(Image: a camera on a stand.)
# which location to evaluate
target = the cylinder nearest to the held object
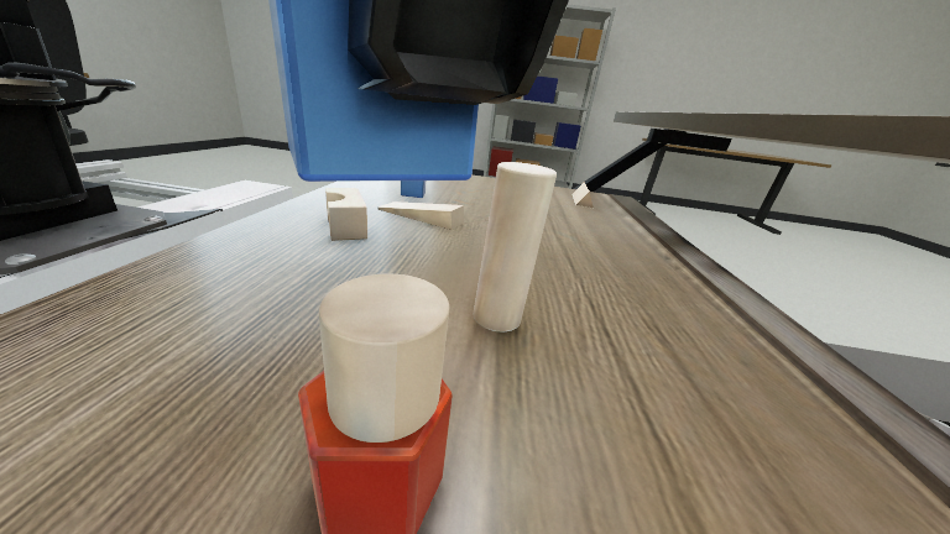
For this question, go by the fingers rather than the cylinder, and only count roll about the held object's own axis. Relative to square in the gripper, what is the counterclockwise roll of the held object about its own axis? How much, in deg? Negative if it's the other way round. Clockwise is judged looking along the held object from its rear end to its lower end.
-1
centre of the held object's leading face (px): (374, 164)
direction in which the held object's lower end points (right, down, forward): [-0.10, 0.89, 0.44]
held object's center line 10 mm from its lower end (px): (372, 107)
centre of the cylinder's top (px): (387, 301)
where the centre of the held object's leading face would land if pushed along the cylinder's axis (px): (376, 297)
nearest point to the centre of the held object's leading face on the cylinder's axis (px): (387, 167)
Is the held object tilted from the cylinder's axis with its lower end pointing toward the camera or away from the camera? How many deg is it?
0°
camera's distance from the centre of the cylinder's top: 7.9 cm
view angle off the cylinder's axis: 57°
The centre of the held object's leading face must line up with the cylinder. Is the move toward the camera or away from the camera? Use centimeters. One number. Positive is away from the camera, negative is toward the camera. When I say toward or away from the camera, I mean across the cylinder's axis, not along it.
-0.21
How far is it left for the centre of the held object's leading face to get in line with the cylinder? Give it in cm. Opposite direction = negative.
-0.24
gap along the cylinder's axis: 3.03 cm
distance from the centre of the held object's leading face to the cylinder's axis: 0.32 cm
